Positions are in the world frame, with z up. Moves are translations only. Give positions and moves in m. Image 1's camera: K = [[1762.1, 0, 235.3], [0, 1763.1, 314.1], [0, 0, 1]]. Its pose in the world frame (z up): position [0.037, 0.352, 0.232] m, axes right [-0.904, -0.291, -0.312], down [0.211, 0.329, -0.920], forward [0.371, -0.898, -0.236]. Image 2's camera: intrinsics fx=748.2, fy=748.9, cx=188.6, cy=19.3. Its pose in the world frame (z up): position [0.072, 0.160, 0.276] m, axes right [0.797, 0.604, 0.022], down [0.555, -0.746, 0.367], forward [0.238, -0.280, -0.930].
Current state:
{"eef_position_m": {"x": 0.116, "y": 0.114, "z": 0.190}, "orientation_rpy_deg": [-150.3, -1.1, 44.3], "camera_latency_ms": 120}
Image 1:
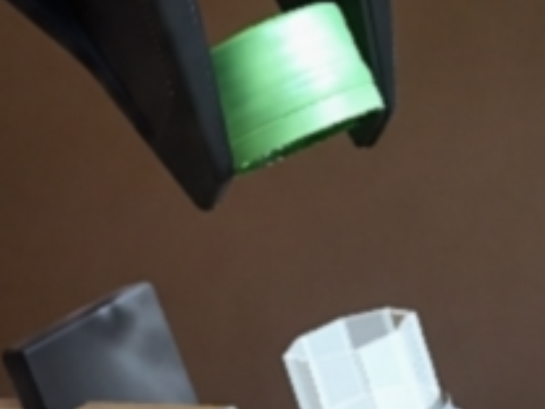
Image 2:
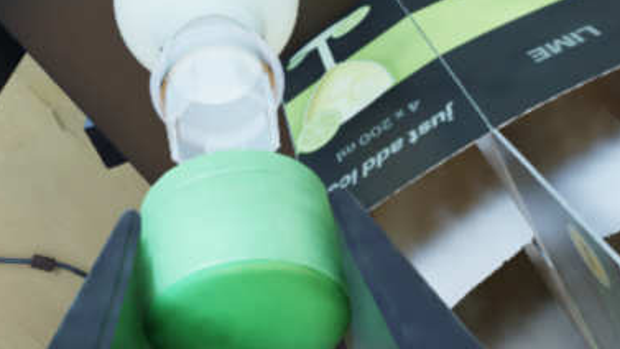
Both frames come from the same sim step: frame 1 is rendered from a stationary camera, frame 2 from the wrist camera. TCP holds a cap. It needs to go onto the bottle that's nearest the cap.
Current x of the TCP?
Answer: 0.116 m
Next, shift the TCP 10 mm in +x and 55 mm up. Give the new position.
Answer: {"x": 0.126, "y": 0.114, "z": 0.245}
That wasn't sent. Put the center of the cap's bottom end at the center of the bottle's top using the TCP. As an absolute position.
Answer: {"x": 0.119, "y": 0.111, "z": 0.160}
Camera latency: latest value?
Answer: 120 ms
